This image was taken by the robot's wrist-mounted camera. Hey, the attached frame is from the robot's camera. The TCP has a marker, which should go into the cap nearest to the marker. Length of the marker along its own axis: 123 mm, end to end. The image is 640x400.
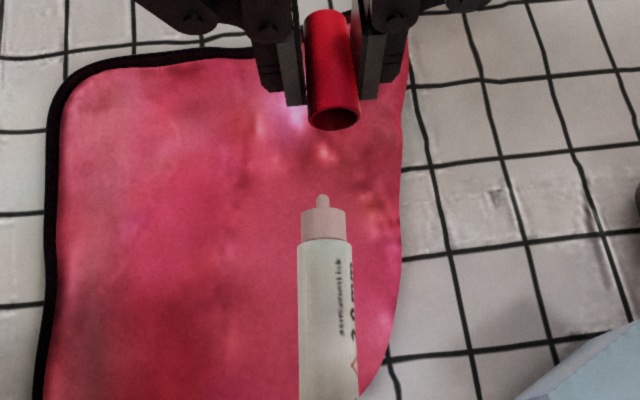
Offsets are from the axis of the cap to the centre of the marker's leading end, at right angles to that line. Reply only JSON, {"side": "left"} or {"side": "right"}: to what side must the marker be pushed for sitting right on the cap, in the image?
{"side": "right"}
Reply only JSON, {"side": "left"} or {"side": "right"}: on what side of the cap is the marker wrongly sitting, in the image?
{"side": "left"}
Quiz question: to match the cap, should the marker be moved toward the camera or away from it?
Away from it
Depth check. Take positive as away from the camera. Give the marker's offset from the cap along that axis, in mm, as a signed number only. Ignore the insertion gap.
-4.4
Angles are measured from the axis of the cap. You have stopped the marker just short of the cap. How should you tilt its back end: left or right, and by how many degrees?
Right, 3°
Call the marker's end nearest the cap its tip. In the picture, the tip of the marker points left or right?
right
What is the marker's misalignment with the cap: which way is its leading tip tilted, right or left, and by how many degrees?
Right, 3 degrees
